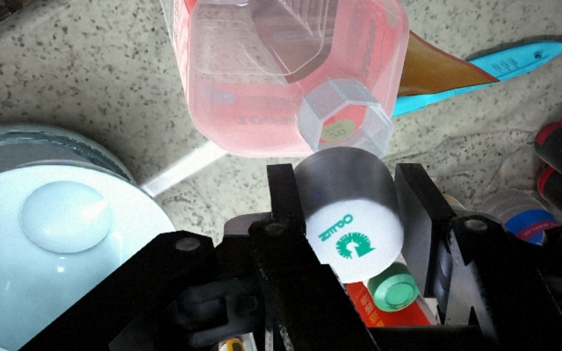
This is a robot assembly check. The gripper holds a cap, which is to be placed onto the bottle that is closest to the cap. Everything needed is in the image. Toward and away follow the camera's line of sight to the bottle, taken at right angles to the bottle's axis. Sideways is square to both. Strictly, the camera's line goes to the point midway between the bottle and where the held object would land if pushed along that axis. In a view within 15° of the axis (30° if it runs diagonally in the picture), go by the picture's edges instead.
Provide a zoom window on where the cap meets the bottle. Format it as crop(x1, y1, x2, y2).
crop(200, 30, 430, 260)
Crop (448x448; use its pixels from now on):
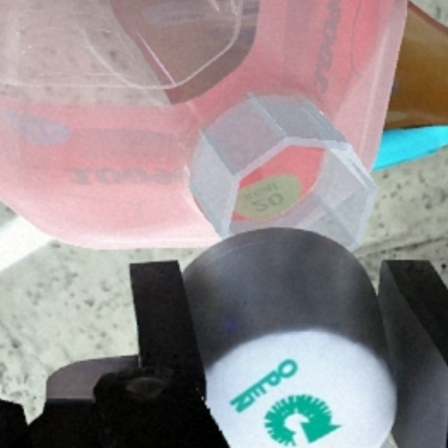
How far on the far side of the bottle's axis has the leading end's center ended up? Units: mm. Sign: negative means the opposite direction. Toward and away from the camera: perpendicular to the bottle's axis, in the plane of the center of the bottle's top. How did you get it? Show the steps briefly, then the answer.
Leading end at (269, 319), bottle at (298, 212)
Gap along the axis ≈ 16.4 mm
Pushed straight on, it lands at (237, 268)
Its miss has a component of 11.6 px farther from the camera
Scale that way ≈ 5.1 px/mm
Offset = 11.6 / 5.1 = 2.3 mm
Answer: 2.3
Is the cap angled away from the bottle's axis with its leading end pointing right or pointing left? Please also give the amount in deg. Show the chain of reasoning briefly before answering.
Leading end at (269, 319)
20 mm back along its center line: (289, 400)
If it were straight, that would be at (315, 393)
The difference has a component of 25.3 px left
At about 7.23 px/mm, that's 25.3 / 7.23 = 3.5 mm
Its back end leans asin(3.5 / 20) = 10° that way, so its leading end points right
Answer: 10 deg right
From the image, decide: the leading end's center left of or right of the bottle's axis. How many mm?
13.4 mm left
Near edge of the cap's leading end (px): (214, 242)
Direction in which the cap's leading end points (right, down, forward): [-0.05, -0.53, 0.85]
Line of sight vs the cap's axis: 35 deg
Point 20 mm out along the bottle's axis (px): (344, 270)
